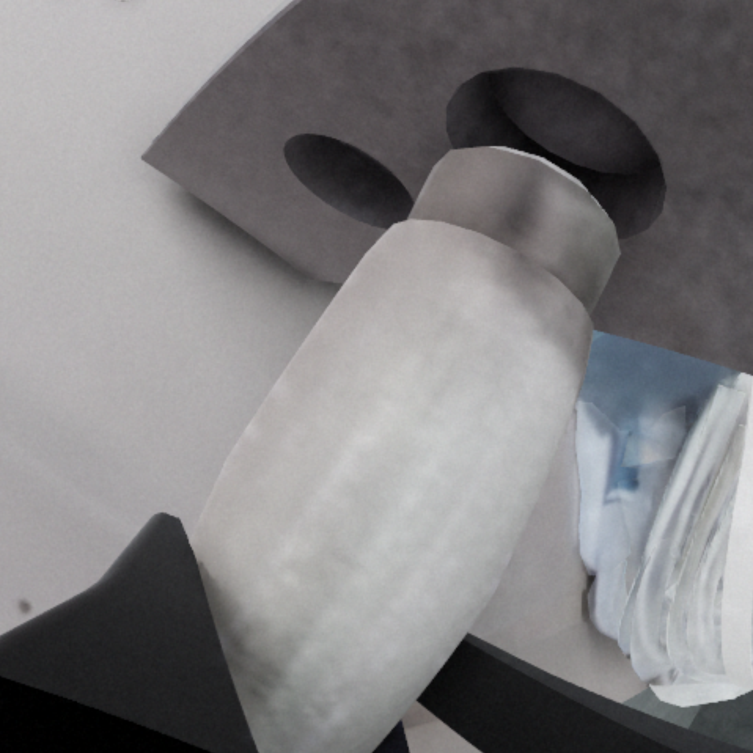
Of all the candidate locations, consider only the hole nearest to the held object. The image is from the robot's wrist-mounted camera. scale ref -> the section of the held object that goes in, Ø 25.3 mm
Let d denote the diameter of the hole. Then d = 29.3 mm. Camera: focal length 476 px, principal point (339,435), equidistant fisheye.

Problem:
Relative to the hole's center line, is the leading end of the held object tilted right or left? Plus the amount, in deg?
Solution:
Left, 1 degree
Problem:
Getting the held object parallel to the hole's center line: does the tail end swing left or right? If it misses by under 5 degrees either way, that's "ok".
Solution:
ok
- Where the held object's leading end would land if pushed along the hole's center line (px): (555,155)
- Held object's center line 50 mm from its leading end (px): (319,595)
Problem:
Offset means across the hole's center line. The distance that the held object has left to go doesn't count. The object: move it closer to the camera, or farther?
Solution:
Farther
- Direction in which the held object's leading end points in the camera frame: [0.47, -0.88, -0.09]
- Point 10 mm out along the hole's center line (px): (522,220)
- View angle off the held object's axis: 60 degrees
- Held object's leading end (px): (531,201)
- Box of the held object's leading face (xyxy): [447, 136, 618, 257]
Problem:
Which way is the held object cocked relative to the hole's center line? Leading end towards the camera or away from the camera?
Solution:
Towards
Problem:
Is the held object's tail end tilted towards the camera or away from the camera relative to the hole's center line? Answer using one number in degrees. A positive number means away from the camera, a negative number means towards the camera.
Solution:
4
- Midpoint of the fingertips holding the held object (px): (259,587)
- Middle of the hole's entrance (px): (551,163)
